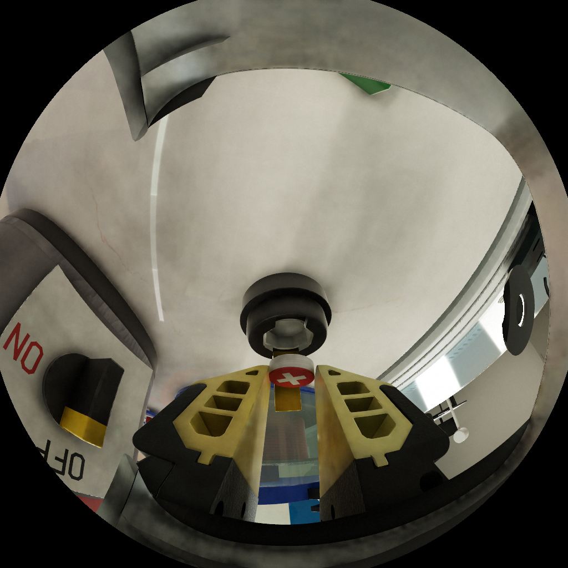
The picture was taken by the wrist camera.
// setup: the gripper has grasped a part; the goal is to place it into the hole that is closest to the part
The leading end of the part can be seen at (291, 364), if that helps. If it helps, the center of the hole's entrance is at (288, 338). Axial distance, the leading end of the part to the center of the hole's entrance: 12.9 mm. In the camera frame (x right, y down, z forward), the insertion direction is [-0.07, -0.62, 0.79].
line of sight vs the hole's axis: 54 degrees
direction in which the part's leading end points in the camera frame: [0.03, -0.62, 0.78]
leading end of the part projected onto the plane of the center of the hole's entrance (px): (289, 344)
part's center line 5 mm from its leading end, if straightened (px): (292, 373)

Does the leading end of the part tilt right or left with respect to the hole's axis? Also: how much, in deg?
6 degrees right

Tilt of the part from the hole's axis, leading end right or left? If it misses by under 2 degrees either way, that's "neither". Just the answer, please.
right

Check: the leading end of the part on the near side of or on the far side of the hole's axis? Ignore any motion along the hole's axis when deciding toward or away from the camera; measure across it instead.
far side
